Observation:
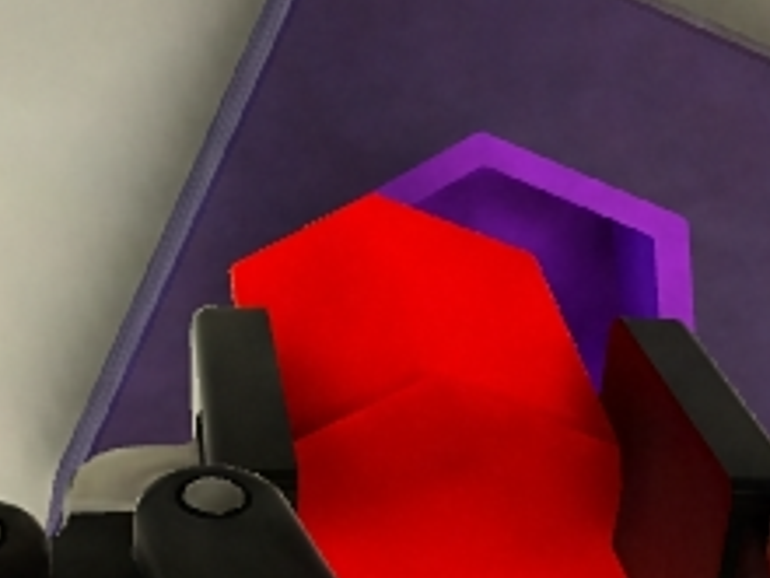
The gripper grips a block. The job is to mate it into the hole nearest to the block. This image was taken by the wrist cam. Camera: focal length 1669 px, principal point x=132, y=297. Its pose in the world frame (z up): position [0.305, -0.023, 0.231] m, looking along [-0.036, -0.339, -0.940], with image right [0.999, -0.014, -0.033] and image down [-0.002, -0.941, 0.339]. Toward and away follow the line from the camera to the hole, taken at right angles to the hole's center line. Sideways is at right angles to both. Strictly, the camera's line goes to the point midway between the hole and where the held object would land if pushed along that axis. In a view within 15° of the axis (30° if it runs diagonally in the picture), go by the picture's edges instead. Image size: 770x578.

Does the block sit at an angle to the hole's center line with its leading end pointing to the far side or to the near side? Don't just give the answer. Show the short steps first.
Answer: Leading end at x=389, y=322
30 mm back along its center line: x=430, y=469
If it were straight, that would be at x=422, y=425
The difference has a component of 46.4 px to the far side
At about 8.78 px/mm, that's 46.4 / 8.78 = 5.3 mm
Its back end leans asin(5.3 / 30) = 10° that way, so its leading end points to the near side
Final answer: Near side
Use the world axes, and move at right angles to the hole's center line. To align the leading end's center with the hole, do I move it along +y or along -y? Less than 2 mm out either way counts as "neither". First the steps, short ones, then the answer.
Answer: Move right ≈ 12.5 mm, along [0.92, 0.39, 0.00]
Move to the far side ≈ 11.3 mm, along [0.39, -0.92, 0.00]
y: 12.5 × 0.39 + 11.3 × -0.92 = -5.5 mm
Final answer: -y
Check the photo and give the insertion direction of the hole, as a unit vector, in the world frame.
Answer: [0.00, 0.00, -1.00]
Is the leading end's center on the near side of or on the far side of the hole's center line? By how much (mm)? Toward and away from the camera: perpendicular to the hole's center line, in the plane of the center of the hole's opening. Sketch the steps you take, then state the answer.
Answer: Leading end at x=389, y=322, hole at x=499, y=320
Gap along the axis ≈ 15.1 mm
Pushed straight in, it lands at x=376, y=280
Its miss has a component of 81.8 px to the near side
Scale that way ≈ 7.25 px/mm
Offset = 81.8 / 7.25 = 11.3 mm
Final answer: Near side, 11.3 mm
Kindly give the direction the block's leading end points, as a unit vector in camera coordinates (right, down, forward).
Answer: [-0.01, -0.50, 0.87]
